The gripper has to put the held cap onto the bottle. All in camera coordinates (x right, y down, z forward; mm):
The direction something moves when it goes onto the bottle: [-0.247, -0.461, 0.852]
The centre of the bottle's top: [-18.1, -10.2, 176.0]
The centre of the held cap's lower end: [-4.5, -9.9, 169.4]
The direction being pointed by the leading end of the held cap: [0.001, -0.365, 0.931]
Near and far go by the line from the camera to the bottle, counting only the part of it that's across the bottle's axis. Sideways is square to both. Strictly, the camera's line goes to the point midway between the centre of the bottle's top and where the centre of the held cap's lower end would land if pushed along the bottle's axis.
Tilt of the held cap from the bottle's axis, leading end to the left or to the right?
Right

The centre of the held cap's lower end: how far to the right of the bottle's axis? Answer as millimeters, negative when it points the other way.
12

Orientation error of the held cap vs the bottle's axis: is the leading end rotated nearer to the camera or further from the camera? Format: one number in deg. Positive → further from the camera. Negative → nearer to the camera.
12
